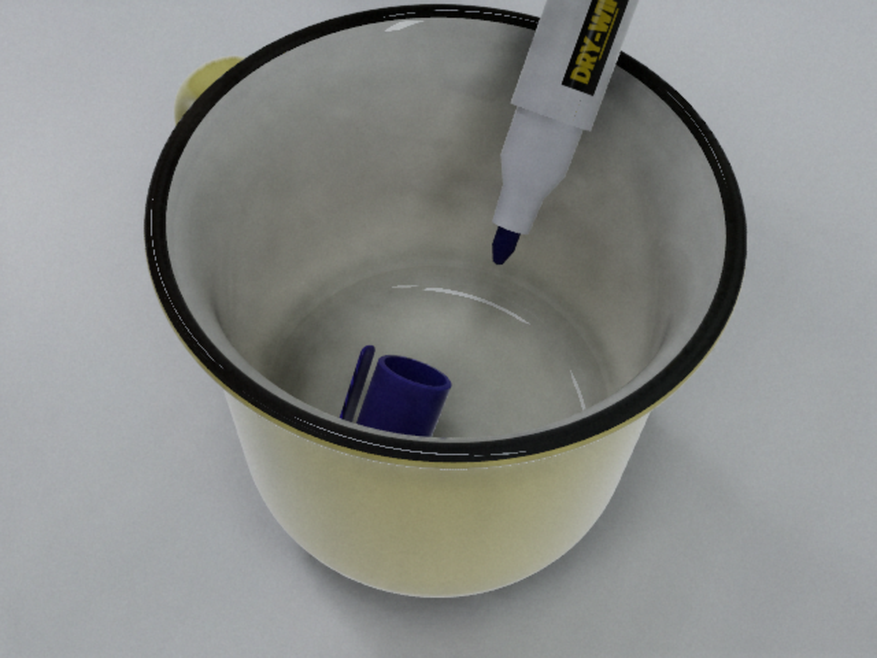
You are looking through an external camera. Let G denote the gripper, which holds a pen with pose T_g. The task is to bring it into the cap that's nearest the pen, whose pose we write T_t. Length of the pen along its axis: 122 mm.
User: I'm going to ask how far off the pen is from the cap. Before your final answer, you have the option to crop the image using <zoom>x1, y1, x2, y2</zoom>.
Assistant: <zoom>310, 100, 690, 480</zoom>
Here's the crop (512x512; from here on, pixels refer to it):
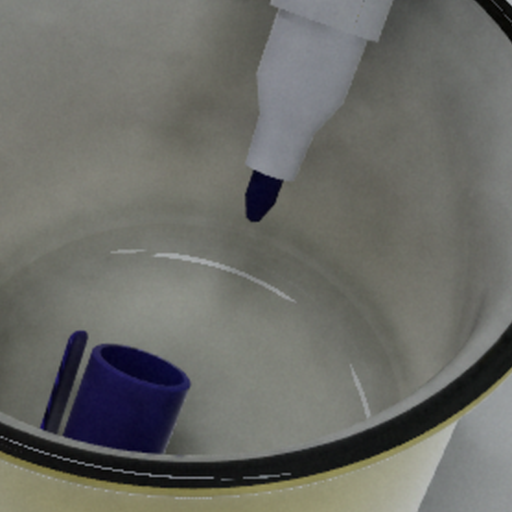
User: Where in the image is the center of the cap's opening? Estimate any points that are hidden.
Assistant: x=142, y=365
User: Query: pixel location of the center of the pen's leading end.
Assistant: x=251, y=222
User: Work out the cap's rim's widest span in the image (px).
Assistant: 88 px
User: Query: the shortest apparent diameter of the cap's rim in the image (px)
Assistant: 27 px
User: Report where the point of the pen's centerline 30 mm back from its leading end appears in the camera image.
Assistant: x=327, y=12
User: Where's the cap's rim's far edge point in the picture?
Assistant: x=147, y=353
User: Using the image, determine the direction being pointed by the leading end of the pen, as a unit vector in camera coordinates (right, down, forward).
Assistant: [-0.32, 0.91, 0.28]
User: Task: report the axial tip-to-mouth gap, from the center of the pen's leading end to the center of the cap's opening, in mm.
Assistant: 26.5 mm
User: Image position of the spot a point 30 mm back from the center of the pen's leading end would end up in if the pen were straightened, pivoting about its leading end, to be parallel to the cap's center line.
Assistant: x=331, y=13
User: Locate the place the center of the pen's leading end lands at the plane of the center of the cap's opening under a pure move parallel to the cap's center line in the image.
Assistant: x=187, y=391
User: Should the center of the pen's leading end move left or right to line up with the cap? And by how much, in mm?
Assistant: Left, 7.5 mm
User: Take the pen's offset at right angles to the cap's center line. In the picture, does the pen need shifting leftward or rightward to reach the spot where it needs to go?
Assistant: It needs shifting leftward.
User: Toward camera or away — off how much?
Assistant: 4.0 mm toward the camera.
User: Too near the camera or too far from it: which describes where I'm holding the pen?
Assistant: Too near the camera.
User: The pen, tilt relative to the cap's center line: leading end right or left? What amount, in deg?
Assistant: Right, 1 degree
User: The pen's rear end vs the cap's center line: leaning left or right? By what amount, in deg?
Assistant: Left, 1 degree
